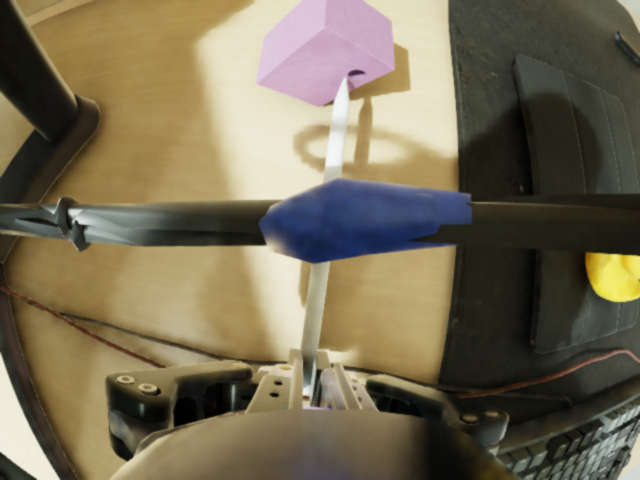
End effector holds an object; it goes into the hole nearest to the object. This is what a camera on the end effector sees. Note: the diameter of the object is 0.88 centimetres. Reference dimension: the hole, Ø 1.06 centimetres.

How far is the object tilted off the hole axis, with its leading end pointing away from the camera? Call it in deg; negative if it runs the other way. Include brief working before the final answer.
If it were straight, the object would be seen about 56° from end-on
It's seen about 57° from end-on
Its back end leans 57 - 56 = 1° away from the camera, so its leading end points towards the camera
So: -1
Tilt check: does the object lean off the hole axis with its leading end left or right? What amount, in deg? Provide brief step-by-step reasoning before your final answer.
Leading end at [345, 77]
50 mm back along its center line: [334, 157]
If it were straight, that would be at [342, 157]
The difference has a component of 7.5 px left
At about 1.92 px/mm, that's 7.5 / 1.92 = 3.9 mm
Its back end leans asin(3.9 / 50) = 4° that way, so its leading end points right
So: Right, 4°
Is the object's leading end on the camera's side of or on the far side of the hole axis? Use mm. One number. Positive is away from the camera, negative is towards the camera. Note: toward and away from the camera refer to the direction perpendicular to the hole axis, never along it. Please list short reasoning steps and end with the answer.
Leading end at [345, 77], hole at [357, 75]
Gap along the axis ≈ 1.6 mm
Pushed straight in, it lands at [345, 75]
Its miss has a component of 1.3 px away from the camera
Scale that way ≈ 0.94 px/mm
Offset = 1.3 / 0.94 = 1.4 mm
So: 1.4
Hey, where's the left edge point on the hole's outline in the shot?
[347, 74]
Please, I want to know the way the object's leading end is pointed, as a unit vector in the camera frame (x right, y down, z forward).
[0.13, -0.99, 0.03]
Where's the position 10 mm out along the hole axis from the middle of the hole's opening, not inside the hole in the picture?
[356, 89]
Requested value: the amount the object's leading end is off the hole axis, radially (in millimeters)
6.9 mm
